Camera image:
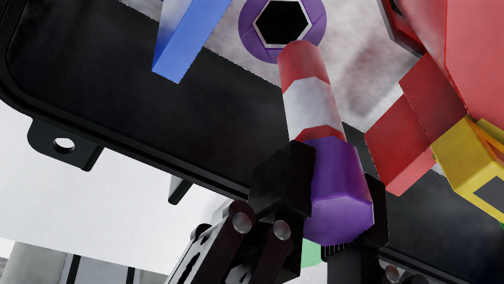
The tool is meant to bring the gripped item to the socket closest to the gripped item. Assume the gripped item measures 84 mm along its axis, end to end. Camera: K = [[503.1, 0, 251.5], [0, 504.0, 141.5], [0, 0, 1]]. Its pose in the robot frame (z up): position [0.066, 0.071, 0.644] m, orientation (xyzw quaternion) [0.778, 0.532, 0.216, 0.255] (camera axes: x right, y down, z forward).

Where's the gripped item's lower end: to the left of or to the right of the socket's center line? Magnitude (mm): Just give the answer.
right, 3.0 mm
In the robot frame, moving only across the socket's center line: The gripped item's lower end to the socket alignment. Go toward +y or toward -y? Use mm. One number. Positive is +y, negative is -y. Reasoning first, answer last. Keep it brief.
Move to the right ≈ -3.0 mm, along [0.07, 1.00, 0.00]
Move away from the viewer ≈ -7.6 mm, along [1.00, -0.07, 0.00]
y: -3.0 × 1.0 + -7.6 × -0.07 = -2.5 mm
Answer: -2.5
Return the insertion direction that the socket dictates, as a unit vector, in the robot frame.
[0.00, 0.00, -1.00]
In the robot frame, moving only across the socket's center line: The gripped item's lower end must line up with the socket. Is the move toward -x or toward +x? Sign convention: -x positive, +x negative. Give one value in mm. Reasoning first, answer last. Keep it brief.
Move to the right ≈ -3.0 mm, along [0.07, 1.00, 0.00]
Move away from the viewer ≈ -7.6 mm, along [1.00, -0.07, 0.00]
x: -3.0 × 0.07 + -7.6 × 1.0 = -7.8 mm
Answer: 7.8
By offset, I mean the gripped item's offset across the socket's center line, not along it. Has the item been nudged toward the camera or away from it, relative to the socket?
Away from it
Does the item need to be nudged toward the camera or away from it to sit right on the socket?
Toward it
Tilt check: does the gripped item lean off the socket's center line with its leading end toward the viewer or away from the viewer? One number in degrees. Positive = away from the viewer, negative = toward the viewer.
-1
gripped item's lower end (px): (296, 47)
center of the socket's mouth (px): (282, 25)
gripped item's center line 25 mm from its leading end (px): (305, 86)
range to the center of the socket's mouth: 19.2 cm
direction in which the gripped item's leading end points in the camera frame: [-0.04, -0.65, 0.76]
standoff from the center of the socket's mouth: 5.7 mm
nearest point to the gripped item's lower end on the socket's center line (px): (284, 32)
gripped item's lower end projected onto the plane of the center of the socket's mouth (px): (294, 40)
